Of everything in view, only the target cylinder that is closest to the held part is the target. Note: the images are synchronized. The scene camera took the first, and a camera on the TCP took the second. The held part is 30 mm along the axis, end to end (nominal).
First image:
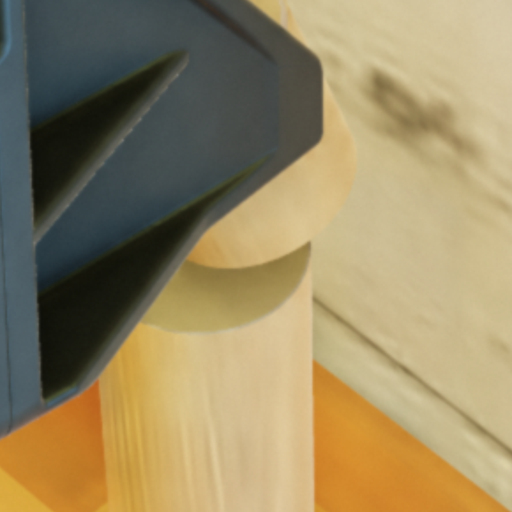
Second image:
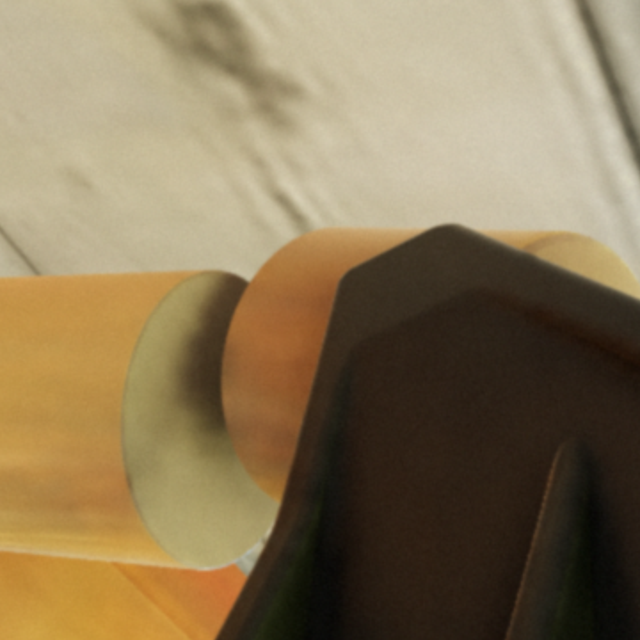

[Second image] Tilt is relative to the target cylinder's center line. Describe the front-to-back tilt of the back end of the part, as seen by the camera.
Leaning toward the camera
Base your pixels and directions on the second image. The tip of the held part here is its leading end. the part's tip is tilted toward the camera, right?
no
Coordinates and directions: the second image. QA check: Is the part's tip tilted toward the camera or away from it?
The tip is tilted 17° away from the camera.
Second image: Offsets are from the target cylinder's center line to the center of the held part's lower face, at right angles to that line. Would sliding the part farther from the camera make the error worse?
Yes
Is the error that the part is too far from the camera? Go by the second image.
Yes
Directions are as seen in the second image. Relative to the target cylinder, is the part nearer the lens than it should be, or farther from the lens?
Farther
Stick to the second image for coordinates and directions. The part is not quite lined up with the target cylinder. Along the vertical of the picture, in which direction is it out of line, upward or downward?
Upward
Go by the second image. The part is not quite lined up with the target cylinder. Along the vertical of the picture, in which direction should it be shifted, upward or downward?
Downward
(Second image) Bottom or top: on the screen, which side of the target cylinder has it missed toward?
top
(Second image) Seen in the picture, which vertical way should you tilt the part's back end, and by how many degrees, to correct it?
Up, 5°
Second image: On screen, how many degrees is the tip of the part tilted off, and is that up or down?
5°, up
